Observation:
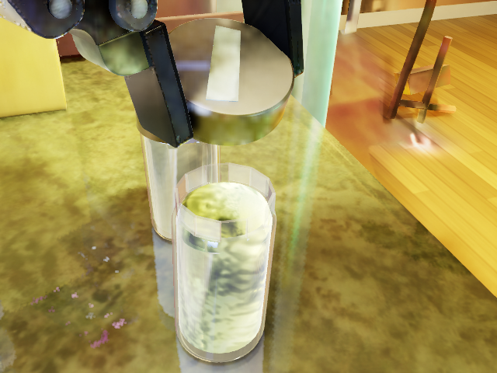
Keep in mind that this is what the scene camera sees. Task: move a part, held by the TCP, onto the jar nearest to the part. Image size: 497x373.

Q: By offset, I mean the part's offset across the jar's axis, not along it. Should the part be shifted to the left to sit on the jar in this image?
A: No
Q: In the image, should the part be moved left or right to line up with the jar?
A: Right
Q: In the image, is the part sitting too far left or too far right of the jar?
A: Left
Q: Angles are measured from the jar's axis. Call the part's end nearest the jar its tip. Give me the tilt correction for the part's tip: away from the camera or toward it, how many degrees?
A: Toward the camera, 21°
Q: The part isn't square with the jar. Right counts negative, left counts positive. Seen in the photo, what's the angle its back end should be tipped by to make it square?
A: 9°
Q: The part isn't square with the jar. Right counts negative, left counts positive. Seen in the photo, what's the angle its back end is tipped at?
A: -9°
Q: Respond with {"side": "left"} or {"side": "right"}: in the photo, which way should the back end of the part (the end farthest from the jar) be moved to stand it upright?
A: {"side": "left"}
